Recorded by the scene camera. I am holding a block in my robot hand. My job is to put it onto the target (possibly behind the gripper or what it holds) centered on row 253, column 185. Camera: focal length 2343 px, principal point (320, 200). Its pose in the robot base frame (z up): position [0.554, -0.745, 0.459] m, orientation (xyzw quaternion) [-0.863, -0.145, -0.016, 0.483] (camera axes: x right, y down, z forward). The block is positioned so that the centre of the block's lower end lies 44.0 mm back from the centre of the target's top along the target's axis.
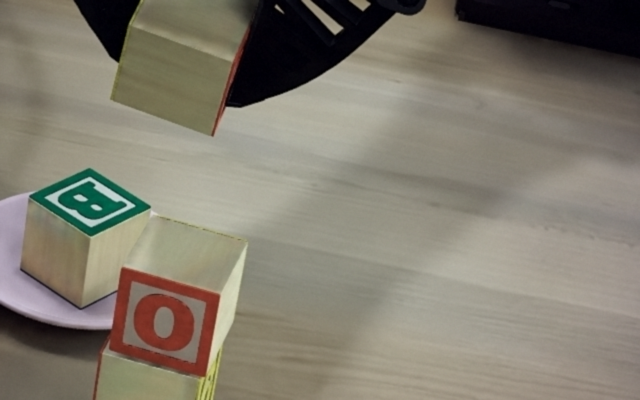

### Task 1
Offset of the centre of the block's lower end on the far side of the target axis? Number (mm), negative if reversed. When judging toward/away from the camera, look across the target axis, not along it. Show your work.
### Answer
Bottom at (176, 86), target at (185, 253)
Gap along the axis ≈ 44.0 mm
Pushed straight on, it lands at (155, 217)
Its miss has a component of 31.2 px away from the camera
Scale that way ≈ 1.95 px/mm
Offset = 31.2 / 1.95 = 16.0 mm
Answer: 16.0
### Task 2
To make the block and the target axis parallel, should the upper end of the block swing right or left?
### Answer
left
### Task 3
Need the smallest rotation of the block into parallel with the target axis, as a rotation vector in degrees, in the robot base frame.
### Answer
[-12, -7, 0]
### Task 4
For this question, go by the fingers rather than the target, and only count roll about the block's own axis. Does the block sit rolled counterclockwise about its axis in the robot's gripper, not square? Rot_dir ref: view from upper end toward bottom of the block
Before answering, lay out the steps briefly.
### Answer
Across its bottom, its midline runs from (125, 67) to (227, 104)
Square in the fingers, that would run from (126, 66) to (227, 105)
So it's rolled about 2° counterclockwise
Answer: yes
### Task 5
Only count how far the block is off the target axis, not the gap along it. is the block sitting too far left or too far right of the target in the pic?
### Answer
too far left
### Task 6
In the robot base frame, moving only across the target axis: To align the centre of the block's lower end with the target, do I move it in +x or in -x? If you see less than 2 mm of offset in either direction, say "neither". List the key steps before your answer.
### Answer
Move right ≈ 10.1 mm, along [0.98, 0.20, 0.00]
Move away from the camera ≈ -16.0 mm, along [-0.20, 0.98, 0.00]
x: 10.1 × 0.98 + -16.0 × -0.2 = 13.1 mm
Answer: +x
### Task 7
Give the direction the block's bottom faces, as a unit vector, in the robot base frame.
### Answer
[-0.13, 0.21, -0.97]
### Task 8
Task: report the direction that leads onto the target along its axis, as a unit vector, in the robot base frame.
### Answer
[0.00, 0.00, -1.00]
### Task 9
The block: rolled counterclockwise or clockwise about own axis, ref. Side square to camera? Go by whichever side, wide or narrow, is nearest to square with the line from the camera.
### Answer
clockwise
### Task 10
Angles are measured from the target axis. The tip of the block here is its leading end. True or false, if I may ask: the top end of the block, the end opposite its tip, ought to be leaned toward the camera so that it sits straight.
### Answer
False
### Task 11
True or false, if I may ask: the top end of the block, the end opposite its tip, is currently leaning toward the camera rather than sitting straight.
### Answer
True
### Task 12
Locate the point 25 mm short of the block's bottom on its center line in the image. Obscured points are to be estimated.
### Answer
(194, 20)
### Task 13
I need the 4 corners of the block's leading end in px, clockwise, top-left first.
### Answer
(141, 35), (241, 71), (213, 137), (109, 100)
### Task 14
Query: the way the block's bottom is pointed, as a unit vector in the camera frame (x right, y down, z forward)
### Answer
[-0.24, 0.67, 0.70]
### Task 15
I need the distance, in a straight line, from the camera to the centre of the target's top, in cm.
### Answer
66.2 cm
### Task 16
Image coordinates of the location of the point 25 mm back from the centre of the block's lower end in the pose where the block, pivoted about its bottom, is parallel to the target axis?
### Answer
(189, 7)
